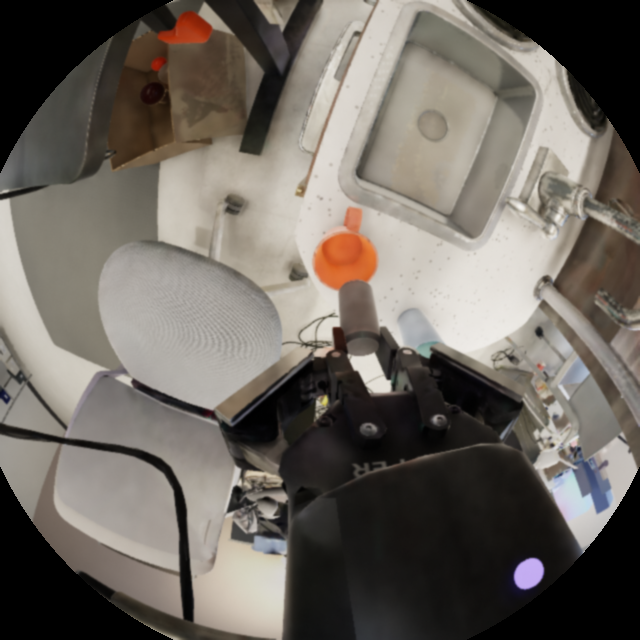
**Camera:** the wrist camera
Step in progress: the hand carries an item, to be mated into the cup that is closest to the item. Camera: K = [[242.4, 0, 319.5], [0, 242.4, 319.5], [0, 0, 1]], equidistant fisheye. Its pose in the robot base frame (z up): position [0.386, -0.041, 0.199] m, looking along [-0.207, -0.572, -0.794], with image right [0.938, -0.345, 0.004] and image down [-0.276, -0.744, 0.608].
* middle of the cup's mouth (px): (345, 263)
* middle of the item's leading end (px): (355, 290)
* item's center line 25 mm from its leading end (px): (358, 314)
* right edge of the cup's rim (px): (375, 256)
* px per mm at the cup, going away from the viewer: 1.0
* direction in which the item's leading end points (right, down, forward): [0.01, -0.78, 0.62]
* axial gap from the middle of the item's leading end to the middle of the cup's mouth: 25.8 mm
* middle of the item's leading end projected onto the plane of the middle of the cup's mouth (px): (351, 275)
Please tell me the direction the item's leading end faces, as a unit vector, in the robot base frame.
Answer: [0.10, 0.22, -0.97]
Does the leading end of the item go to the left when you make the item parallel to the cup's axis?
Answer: yes
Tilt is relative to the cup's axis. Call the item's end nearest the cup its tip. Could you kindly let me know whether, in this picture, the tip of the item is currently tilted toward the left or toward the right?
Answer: The tip is tilted toward the right.
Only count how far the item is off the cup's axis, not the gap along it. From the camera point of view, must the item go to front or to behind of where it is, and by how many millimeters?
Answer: To front, 13.2 mm
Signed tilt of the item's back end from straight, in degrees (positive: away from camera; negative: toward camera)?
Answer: +13°
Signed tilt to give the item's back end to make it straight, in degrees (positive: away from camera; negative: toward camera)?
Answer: -13°
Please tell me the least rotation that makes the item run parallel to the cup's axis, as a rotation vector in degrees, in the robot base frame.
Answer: [-13, 6, 0]
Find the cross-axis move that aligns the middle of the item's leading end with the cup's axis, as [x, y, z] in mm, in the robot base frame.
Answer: [-1.2, 13.3, 0.0]
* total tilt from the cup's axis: 14°
